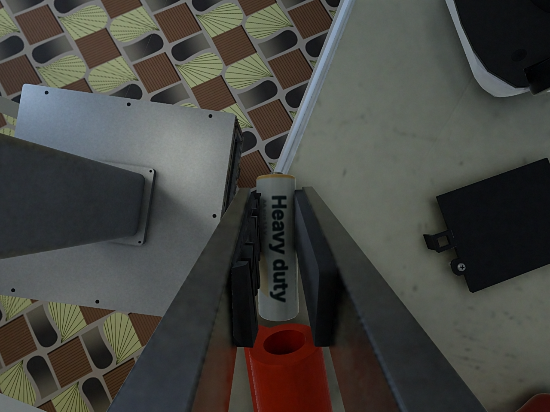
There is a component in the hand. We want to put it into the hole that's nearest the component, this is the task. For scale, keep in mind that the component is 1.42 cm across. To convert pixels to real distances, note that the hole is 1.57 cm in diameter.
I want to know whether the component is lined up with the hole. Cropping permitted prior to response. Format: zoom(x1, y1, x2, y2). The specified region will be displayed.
zoom(140, 132, 420, 412)
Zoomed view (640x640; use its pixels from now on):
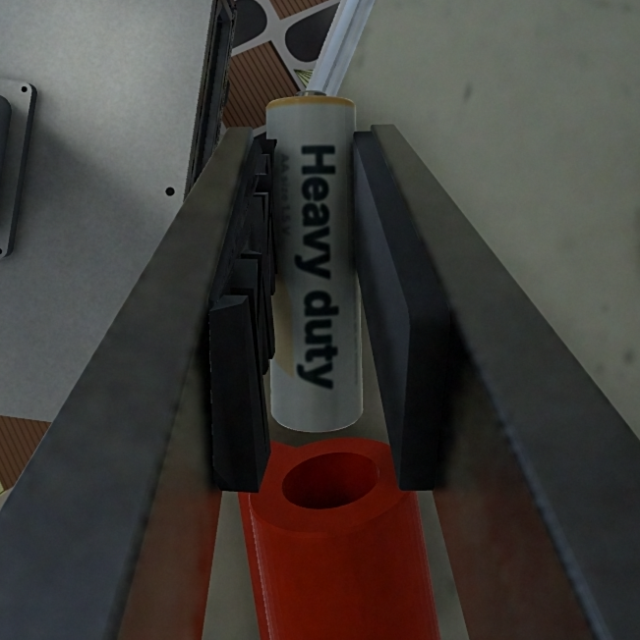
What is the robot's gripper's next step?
Swing the component's tail end 8.1 degrees to the left, pivoting on its leading end. Shift the component 2.7 mm further from the camera. Then push it straight in.
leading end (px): (317, 415)
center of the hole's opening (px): (330, 478)
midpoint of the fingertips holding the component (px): (312, 186)
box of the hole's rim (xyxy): [281, 452, 379, 509]
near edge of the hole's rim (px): (335, 507)
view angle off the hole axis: 61.6 degrees
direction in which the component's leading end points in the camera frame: [0.02, 1.00, -0.05]
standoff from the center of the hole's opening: 11.3 mm
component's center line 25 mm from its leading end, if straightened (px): (291, 255)
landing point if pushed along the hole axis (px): (328, 488)
